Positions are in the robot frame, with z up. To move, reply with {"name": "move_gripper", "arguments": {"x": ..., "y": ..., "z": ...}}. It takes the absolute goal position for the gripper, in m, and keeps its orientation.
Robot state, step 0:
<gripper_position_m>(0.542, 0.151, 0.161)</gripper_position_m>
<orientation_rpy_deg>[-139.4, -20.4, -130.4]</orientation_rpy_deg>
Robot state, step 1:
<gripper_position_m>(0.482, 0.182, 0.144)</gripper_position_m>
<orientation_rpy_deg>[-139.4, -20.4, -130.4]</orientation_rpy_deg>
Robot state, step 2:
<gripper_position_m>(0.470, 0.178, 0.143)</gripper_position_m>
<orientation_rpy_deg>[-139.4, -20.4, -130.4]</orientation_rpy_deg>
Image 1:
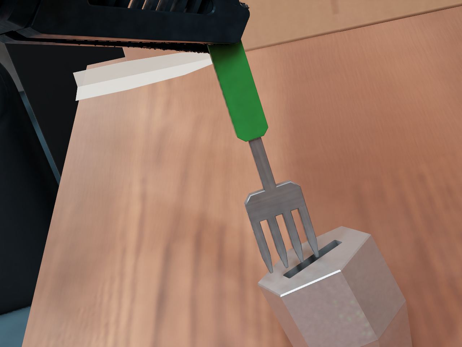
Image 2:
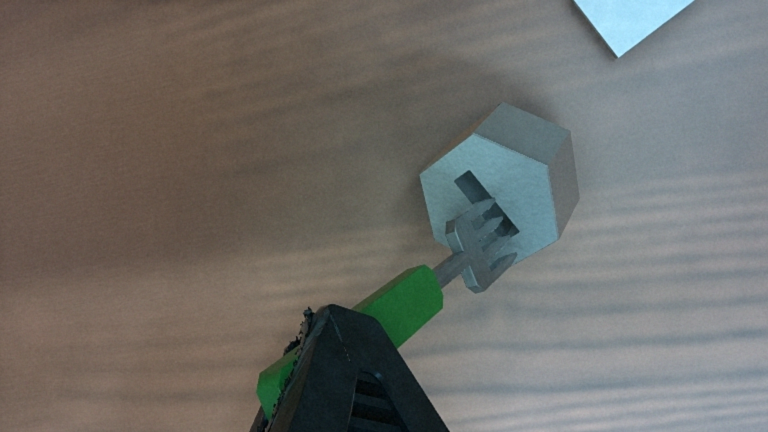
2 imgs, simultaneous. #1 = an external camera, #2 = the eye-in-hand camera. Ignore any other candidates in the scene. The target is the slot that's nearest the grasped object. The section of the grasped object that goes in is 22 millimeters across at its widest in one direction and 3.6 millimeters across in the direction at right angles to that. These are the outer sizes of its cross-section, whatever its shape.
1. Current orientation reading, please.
[-139.4, -20.4, -130.4]
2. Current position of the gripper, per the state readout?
(0.470, 0.178, 0.143)
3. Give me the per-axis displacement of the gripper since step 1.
(-0.012, -0.004, -0.001)
